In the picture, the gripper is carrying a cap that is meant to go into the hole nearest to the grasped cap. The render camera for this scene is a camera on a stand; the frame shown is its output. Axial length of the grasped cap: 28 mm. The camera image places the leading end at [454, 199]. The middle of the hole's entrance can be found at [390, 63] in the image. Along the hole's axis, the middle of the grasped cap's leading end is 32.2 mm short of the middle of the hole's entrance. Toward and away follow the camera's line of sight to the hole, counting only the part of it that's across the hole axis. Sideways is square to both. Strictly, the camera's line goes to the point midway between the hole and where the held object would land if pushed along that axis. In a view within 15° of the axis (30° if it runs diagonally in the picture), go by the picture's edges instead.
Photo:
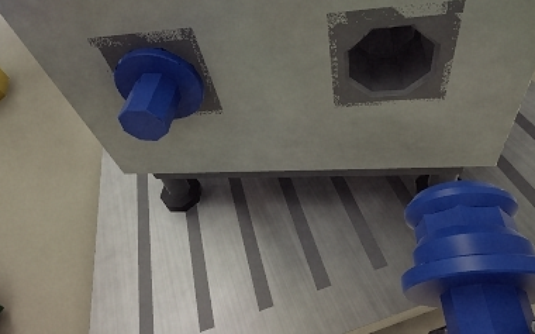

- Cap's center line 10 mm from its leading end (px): [471, 257]
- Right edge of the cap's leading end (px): [509, 192]
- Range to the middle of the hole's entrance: 9.2 cm
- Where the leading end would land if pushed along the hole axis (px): [421, 80]
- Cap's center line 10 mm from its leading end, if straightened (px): [470, 254]
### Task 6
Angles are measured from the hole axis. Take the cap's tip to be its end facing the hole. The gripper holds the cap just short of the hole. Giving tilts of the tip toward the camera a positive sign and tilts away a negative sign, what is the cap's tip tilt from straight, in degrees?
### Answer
+5.9°
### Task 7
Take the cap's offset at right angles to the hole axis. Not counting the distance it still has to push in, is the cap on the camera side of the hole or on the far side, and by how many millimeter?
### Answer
On the far side, 7 mm.
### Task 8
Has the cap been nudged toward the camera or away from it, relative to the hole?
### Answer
Away from it
